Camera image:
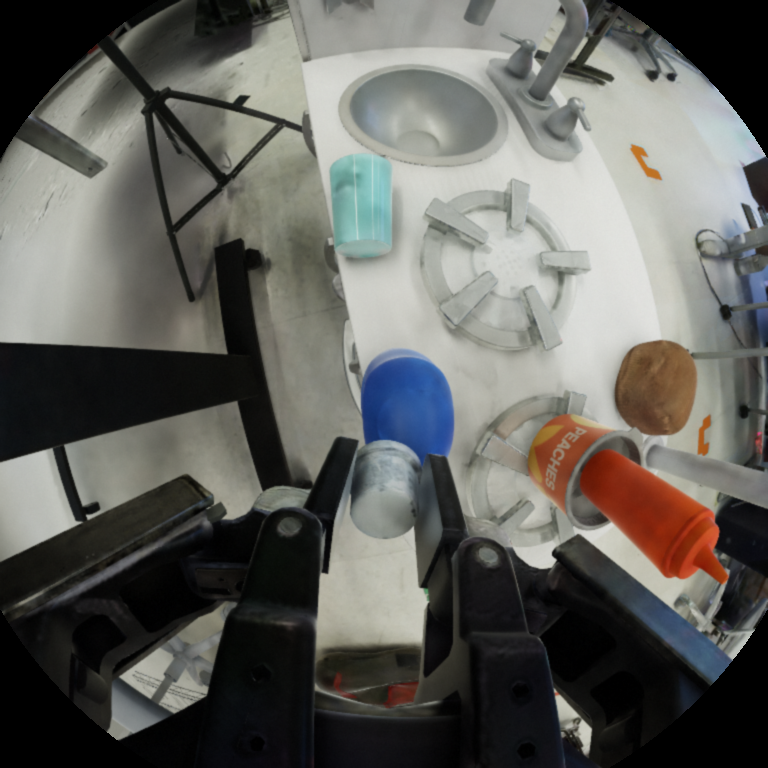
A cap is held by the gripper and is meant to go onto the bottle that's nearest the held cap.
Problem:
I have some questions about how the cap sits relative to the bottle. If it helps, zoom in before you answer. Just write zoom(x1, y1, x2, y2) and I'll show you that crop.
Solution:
zoom(310, 370, 470, 530)
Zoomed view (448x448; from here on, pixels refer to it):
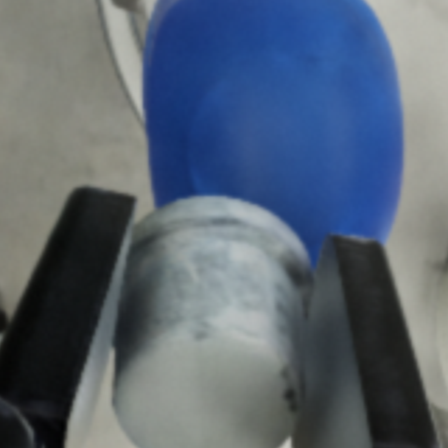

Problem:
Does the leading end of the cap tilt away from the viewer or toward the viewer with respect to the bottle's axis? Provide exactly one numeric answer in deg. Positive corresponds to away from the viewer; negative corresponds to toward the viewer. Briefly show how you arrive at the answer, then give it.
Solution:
Leading end at [211, 287]
20 mm back along its center line: [208, 382]
If it were straight, that would be at [213, 351]
The difference has a component of 30.9 px away from the viewer
At about 8.73 px/mm, that's 30.9 / 8.73 = 3.5 mm
Its tail end leans asin(3.5 / 20) = 10° that way, so its leading end points toward the viewer
=> -10

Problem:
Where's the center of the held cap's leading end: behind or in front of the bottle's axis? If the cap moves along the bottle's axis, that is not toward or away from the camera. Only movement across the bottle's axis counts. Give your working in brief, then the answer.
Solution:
Leading end at [211, 287], bottle at [289, 191]
Gap along the axis ≈ 9.9 mm
Pushed straight on, it lands at [210, 263]
Its miss has a component of 53.1 px away from the viewer
Scale that way ≈ 7.15 px/mm
Offset = 53.1 / 7.15 = 7.4 mm
=> behind

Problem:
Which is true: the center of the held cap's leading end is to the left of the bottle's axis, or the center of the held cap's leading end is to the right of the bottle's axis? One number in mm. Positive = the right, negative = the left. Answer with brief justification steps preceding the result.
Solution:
Leading end at [211, 287], bottle at [289, 191]
Gap along the axis ≈ 9.9 mm
Pushed straight on, it lands at [210, 263]
Its miss has a component of 93.1 px to the left
Scale that way ≈ 7.49 px/mm
Offset = 93.1 / 7.49 = 12.4 mm
=> -12.4

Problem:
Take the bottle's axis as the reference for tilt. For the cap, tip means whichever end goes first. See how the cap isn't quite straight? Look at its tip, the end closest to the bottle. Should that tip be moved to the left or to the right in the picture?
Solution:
Left

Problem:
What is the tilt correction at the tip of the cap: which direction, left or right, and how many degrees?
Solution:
Left, 4°

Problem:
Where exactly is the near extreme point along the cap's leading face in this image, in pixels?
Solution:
[187, 196]

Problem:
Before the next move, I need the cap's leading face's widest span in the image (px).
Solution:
205

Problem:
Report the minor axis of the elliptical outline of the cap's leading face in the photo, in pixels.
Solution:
174

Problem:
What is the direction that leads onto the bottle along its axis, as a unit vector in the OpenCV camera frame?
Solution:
[-0.01, -0.05, 1.00]

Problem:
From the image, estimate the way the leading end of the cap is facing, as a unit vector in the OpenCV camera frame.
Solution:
[0.02, -0.23, 0.97]

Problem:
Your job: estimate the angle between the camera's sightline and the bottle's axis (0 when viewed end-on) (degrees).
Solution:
14

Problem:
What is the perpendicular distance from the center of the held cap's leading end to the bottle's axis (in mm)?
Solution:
14.5
